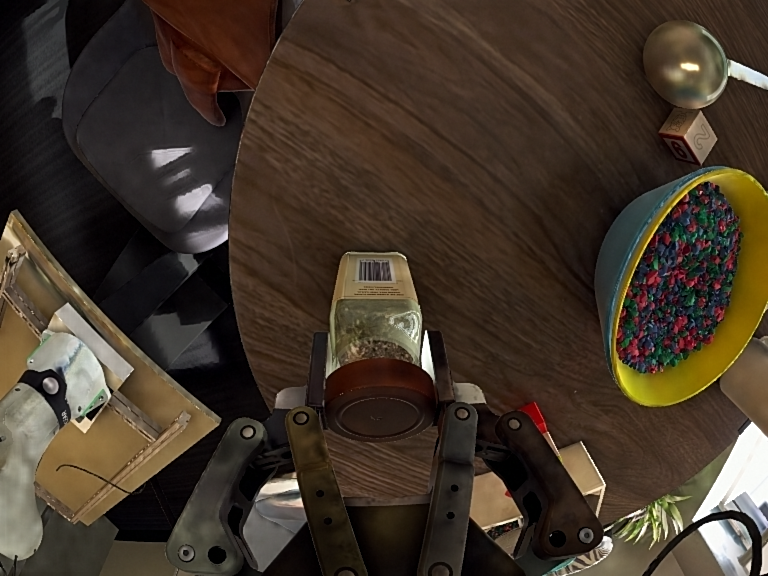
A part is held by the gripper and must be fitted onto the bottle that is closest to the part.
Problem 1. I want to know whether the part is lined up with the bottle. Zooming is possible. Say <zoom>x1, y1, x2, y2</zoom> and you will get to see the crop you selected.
<zoom>270, 310, 440, 480</zoom>
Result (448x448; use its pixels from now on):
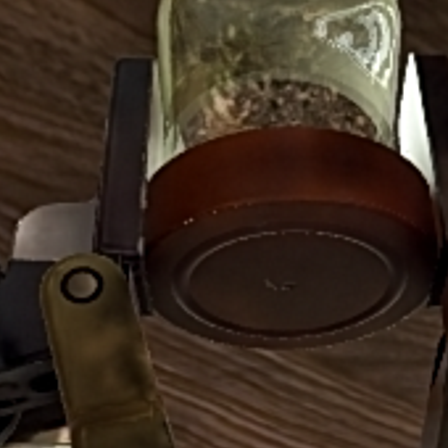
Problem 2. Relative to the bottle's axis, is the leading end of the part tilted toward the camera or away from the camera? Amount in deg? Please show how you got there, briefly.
If it were straight, the part would be seen about 39° from end-on
It's seen about 56° from end-on
Its rear end leans 56 - 39 = 17° away from the camera, so its leading end points toward the camera
=> Toward, 17 degrees
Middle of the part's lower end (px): (286, 217)
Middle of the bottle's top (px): (280, 170)
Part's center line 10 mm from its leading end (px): (289, 273)
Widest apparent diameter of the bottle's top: 236 px
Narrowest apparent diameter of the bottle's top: 188 px
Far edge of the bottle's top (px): (284, 258)
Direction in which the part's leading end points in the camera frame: [-0.05, -0.65, 0.76]
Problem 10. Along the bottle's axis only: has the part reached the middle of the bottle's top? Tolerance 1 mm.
No
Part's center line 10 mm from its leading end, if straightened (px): (288, 260)
